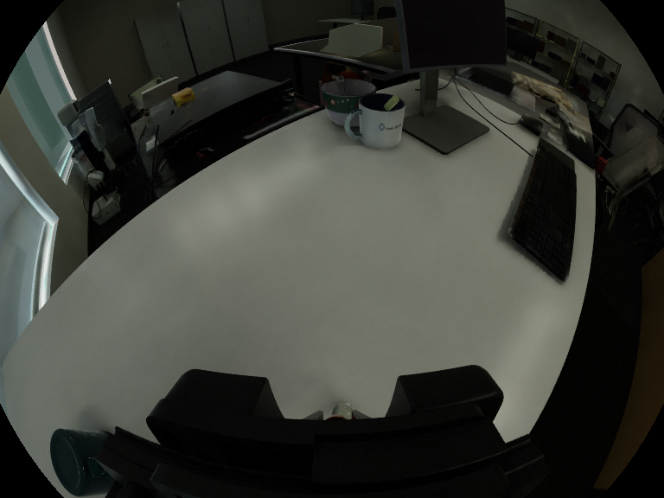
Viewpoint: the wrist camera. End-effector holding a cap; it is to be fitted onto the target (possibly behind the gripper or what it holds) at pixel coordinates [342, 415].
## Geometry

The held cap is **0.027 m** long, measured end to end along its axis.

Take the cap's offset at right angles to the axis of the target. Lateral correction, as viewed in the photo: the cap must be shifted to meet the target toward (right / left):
Right
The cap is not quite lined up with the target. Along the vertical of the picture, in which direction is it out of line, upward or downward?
Downward
